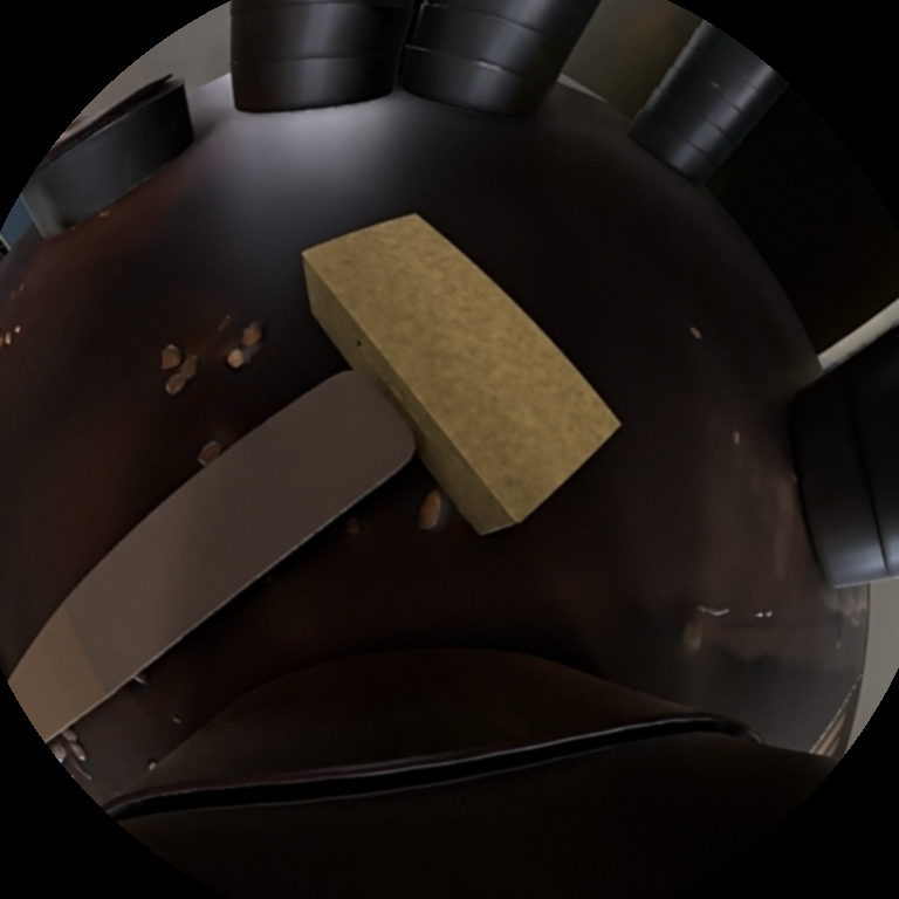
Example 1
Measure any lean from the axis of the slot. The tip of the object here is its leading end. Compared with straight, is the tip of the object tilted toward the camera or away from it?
The tip is tilted 3° toward the camera.

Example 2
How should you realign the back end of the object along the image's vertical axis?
Tilt it up

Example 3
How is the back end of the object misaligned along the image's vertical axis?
Tilted down

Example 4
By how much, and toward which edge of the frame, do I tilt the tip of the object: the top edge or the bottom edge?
3° toward the bottom edge

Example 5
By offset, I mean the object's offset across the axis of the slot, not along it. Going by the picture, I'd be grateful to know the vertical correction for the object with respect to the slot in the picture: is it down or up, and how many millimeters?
Up, 3.2 mm

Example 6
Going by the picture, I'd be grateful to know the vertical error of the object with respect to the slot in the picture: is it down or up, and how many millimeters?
Down, 3.2 mm
